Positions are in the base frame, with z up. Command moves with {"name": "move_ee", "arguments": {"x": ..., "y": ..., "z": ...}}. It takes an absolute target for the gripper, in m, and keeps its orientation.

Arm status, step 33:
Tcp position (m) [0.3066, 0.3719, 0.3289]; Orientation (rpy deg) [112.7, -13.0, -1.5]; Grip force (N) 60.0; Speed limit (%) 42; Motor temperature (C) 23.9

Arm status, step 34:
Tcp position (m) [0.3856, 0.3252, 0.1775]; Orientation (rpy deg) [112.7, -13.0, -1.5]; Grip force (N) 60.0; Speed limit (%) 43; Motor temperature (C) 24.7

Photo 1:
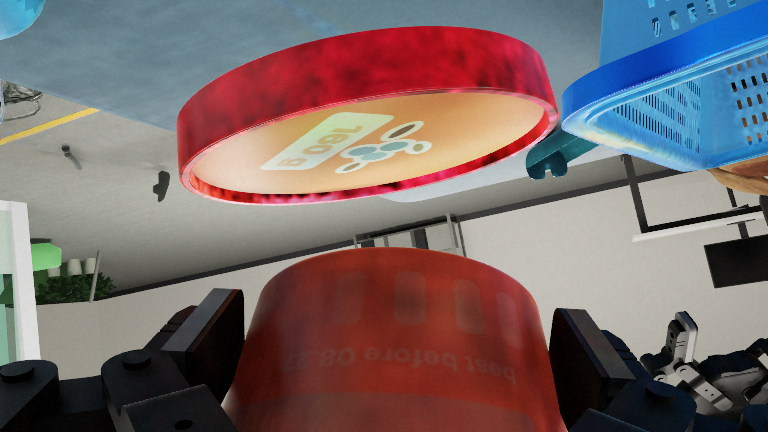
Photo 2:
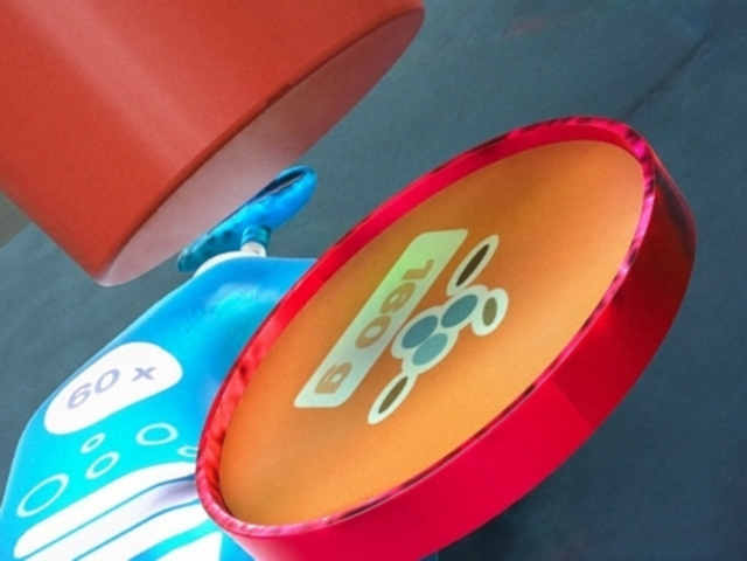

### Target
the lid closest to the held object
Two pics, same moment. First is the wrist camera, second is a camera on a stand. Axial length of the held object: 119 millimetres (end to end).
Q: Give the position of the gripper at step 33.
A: [0.3066, 0.3719, 0.3289]
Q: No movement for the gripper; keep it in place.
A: {"name": "move_ee", "arguments": {"x": 0.3856, "y": 0.3252, "z": 0.1775}}
